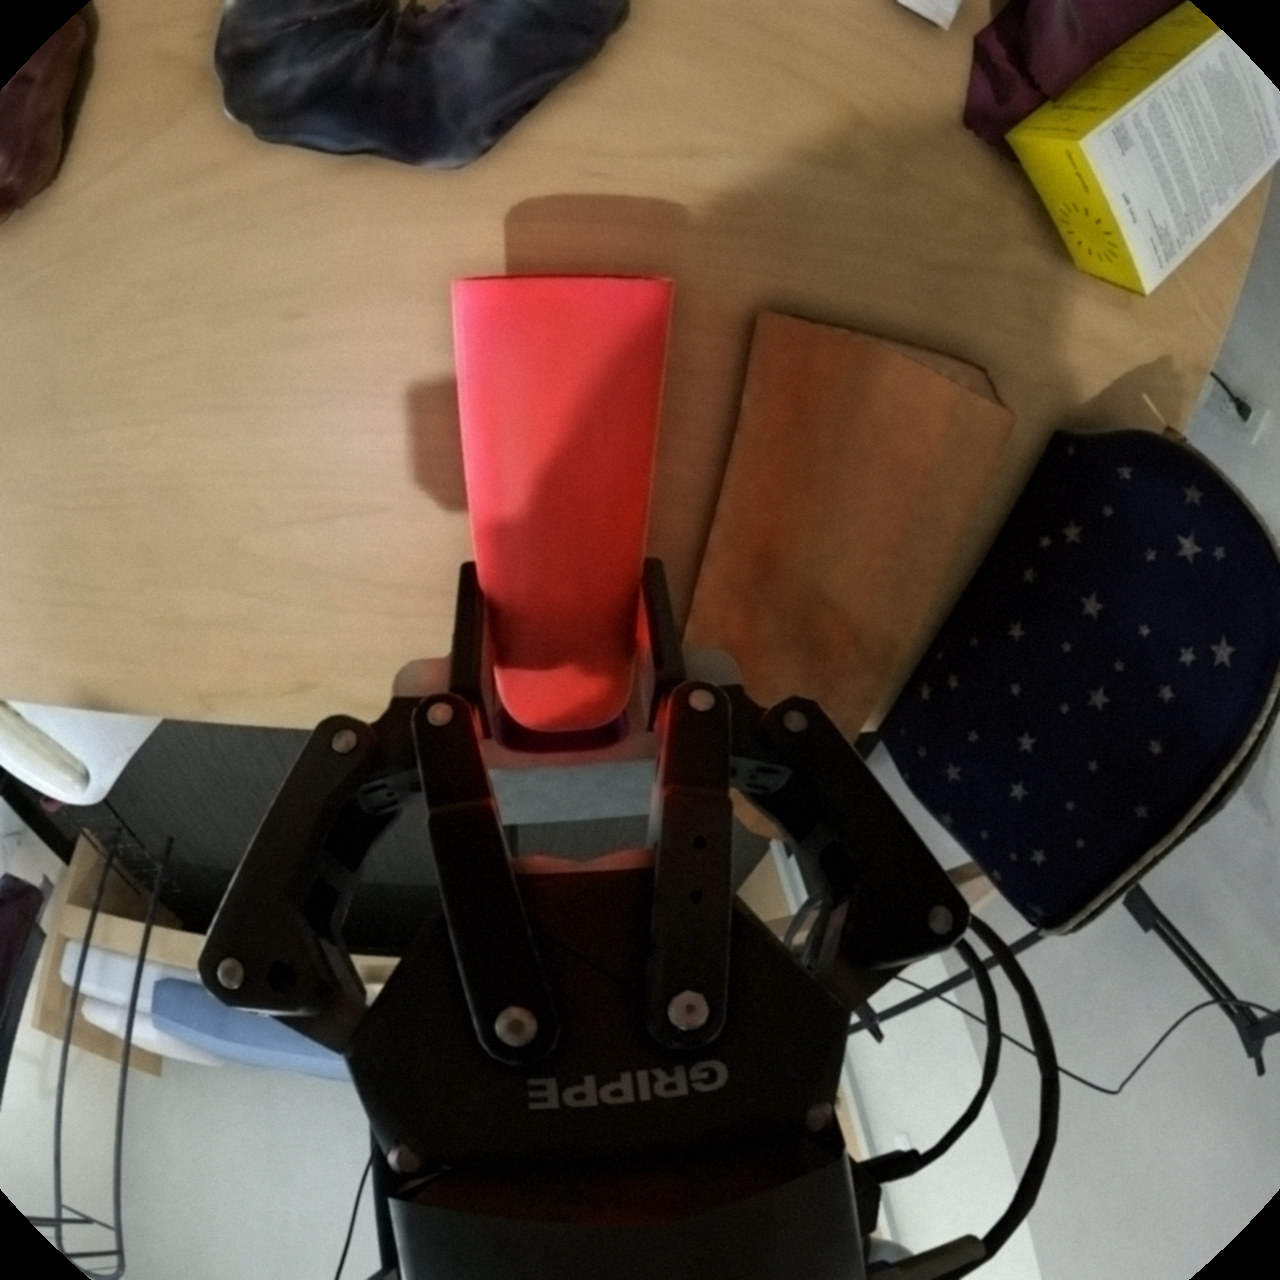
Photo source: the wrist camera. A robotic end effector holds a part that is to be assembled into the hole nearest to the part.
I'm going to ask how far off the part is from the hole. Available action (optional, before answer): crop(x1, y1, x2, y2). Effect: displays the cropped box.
crop(250, 290, 860, 900)
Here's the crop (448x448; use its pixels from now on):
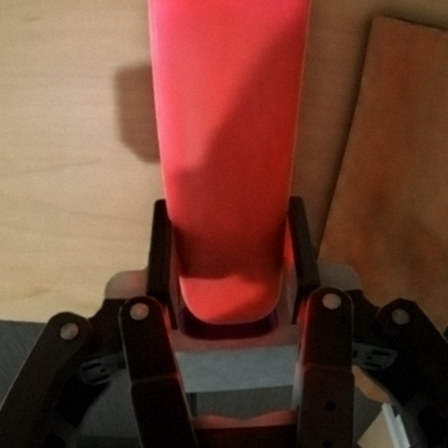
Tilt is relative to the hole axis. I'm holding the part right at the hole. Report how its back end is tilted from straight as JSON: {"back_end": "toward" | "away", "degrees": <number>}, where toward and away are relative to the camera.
{"back_end": "away", "degrees": 4}
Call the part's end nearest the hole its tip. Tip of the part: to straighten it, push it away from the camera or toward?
Away
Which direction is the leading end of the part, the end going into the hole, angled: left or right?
right
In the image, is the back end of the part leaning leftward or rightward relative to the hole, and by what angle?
Leftward, 2°
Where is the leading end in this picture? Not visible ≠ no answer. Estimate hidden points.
(233, 314)
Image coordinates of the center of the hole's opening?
(228, 318)
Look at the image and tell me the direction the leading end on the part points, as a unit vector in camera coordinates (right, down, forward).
[-0.06, 0.79, 0.61]
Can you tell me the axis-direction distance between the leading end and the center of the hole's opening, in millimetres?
2.4
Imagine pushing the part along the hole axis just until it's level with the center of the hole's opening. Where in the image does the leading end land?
(233, 318)
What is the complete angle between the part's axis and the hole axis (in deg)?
5
